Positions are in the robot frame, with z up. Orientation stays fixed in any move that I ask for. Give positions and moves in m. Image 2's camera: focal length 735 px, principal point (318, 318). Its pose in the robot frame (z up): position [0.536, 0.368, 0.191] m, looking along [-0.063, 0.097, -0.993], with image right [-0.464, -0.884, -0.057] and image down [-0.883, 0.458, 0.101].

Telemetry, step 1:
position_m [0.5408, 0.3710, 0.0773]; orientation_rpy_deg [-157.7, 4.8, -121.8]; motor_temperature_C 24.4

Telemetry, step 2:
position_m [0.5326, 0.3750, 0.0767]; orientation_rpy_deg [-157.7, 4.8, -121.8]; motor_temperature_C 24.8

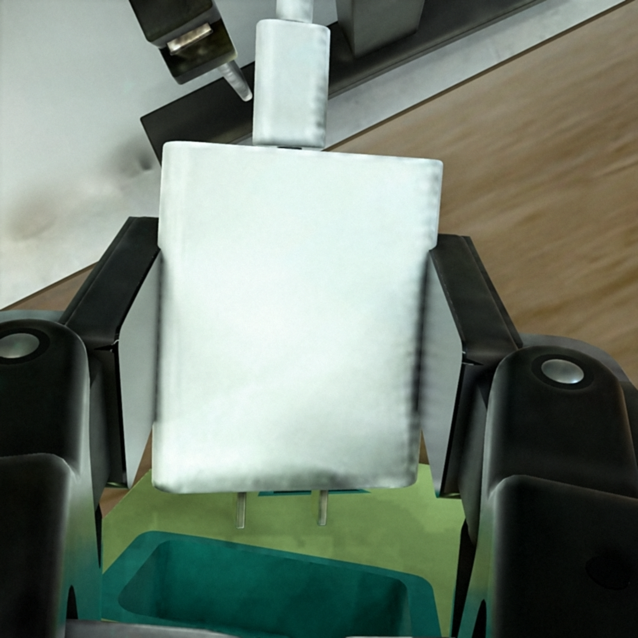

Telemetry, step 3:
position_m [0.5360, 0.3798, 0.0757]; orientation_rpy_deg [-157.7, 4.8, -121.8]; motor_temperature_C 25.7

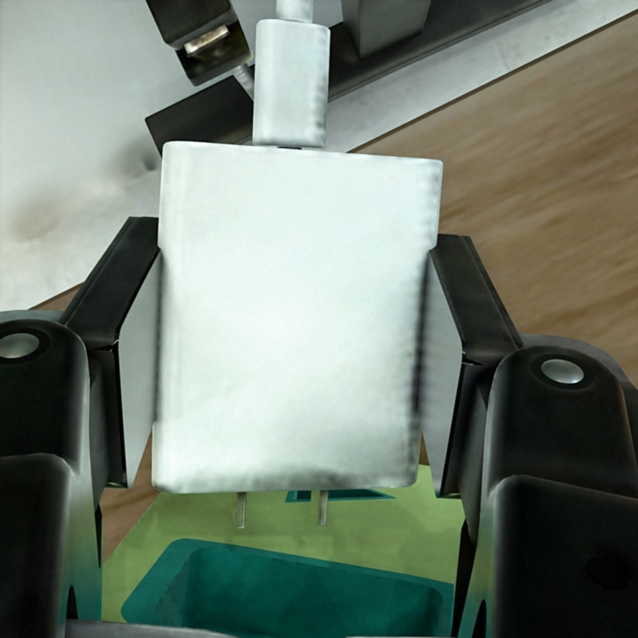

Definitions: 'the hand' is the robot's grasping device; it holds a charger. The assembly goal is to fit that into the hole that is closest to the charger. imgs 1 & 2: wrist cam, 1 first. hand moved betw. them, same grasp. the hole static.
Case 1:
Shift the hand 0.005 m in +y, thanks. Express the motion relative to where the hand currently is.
[0.0000, 0.0050, 0.0000]
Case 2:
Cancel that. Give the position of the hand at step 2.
[0.5326, 0.3750, 0.0767]
